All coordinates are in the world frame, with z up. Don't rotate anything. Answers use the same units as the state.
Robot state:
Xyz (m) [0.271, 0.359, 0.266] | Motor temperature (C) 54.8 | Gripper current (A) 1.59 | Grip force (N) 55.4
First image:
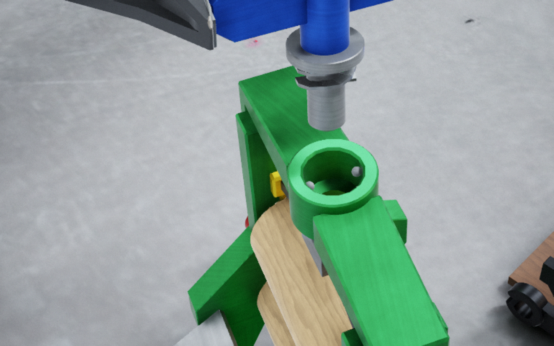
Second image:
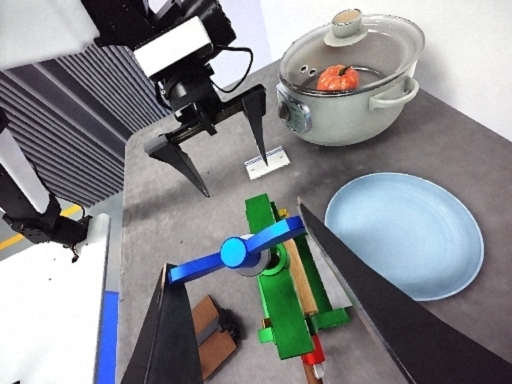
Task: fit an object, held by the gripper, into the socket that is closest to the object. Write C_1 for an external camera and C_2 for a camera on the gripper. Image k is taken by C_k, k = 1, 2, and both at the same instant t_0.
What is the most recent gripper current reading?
1.59 A
